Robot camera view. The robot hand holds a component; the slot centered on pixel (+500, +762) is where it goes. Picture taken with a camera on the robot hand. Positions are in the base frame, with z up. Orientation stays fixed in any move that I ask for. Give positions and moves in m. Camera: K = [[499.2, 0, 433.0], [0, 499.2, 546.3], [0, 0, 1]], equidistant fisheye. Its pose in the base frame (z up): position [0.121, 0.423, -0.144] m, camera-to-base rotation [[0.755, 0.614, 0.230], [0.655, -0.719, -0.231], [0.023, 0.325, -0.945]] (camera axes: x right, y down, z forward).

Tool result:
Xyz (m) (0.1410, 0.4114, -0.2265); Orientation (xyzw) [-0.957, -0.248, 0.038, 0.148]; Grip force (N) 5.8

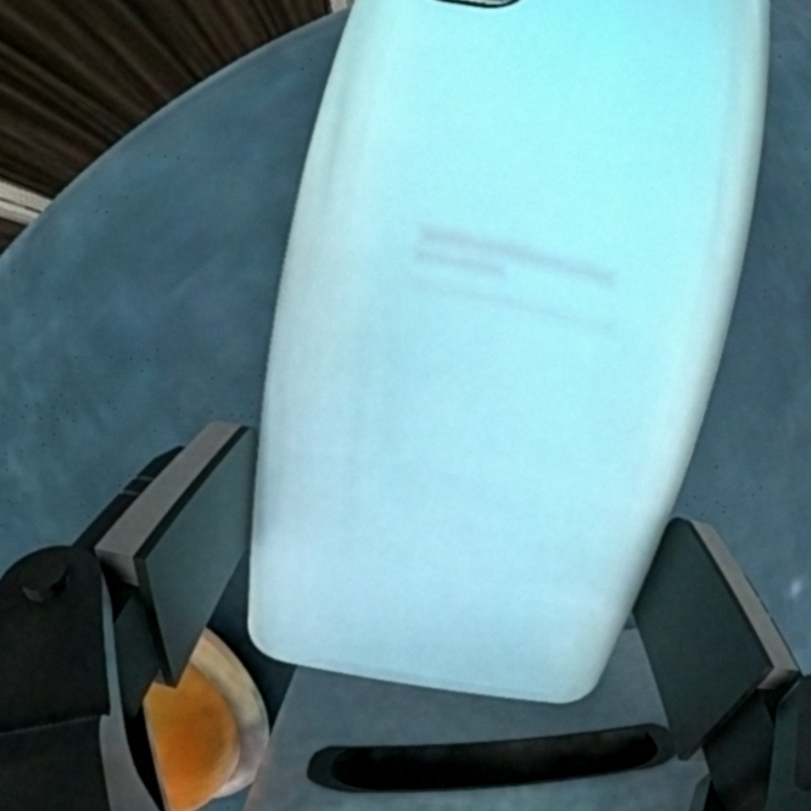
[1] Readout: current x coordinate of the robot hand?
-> 0.1410 m
